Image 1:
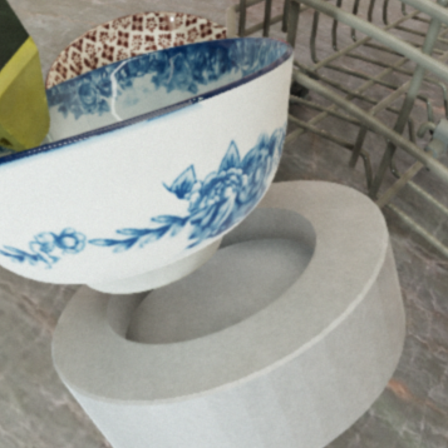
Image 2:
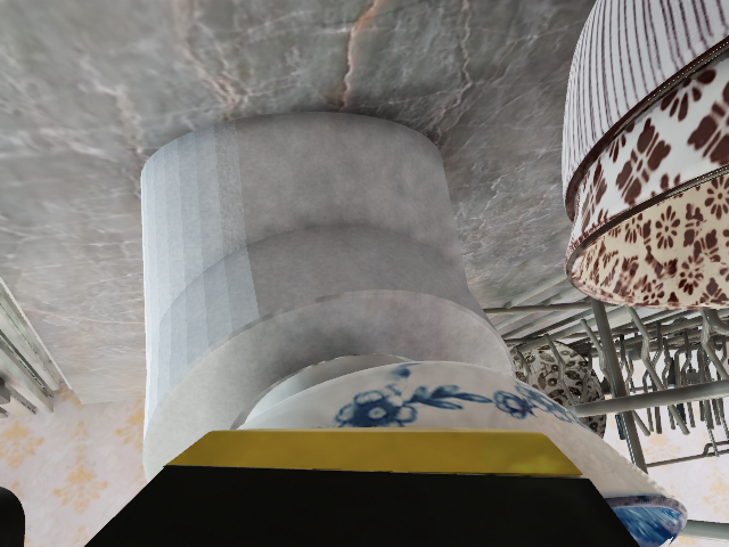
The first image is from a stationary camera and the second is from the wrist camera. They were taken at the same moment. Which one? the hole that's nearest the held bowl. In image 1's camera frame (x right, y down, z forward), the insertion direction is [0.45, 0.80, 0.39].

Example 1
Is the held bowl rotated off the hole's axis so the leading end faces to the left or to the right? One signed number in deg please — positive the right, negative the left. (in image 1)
-8
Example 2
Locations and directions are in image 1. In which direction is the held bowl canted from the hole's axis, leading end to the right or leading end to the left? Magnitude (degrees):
left, 8°
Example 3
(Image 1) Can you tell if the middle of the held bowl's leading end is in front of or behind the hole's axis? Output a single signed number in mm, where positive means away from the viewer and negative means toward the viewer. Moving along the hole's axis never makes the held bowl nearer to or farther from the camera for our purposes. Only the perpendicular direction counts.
16.2
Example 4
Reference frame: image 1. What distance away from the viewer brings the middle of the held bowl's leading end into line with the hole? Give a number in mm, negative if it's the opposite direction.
-16.2
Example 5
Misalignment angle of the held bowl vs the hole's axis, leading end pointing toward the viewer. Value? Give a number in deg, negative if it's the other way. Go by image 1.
-5
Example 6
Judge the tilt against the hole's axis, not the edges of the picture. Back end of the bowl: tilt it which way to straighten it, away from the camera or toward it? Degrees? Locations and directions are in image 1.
Away from the camera, 5°
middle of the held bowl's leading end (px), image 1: (150, 250)
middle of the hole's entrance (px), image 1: (207, 266)
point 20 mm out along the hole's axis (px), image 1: (180, 210)
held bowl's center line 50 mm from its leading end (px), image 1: (100, 108)
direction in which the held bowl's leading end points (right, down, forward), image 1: [0.31, 0.82, 0.48]
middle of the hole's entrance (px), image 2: (343, 441)
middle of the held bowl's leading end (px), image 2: (335, 413)
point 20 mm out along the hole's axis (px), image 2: (361, 502)
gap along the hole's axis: 6.4 mm
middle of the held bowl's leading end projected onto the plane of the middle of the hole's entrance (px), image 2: (330, 395)
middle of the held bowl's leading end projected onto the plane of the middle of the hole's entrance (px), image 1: (159, 265)
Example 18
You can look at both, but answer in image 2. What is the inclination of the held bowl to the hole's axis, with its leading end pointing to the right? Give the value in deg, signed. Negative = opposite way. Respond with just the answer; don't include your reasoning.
-2
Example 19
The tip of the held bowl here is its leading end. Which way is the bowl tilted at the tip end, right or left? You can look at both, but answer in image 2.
Left
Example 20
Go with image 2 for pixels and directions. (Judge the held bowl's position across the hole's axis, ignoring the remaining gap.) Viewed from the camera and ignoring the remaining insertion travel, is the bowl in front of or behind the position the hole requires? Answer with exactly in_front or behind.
in_front
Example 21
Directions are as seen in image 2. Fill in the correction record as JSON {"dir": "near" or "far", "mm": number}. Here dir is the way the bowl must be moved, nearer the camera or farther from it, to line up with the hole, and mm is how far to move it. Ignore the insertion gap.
{"dir": "far", "mm": 21.2}
